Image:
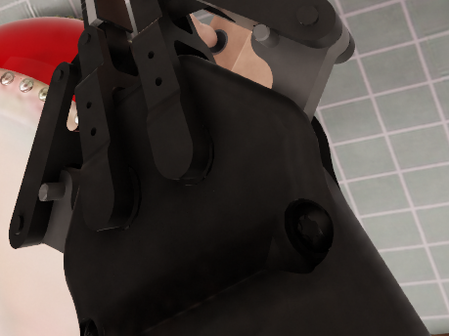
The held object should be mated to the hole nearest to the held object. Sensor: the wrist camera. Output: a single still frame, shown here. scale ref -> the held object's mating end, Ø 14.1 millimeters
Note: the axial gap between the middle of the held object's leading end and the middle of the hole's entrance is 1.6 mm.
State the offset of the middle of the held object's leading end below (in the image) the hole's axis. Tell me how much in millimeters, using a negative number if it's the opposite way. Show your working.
Leading end at (213, 42), hole at (216, 42)
Gap along the axis ≈ 1.6 mm
Pushed straight in, it lands at (215, 43)
Its miss has a component of 1.8 px down in the image
Scale that way ≈ 1.46 px/mm
Offset = 1.8 / 1.46 = 1.2 mm
Answer: 1.2
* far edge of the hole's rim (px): (209, 37)
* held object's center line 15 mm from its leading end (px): (200, 32)
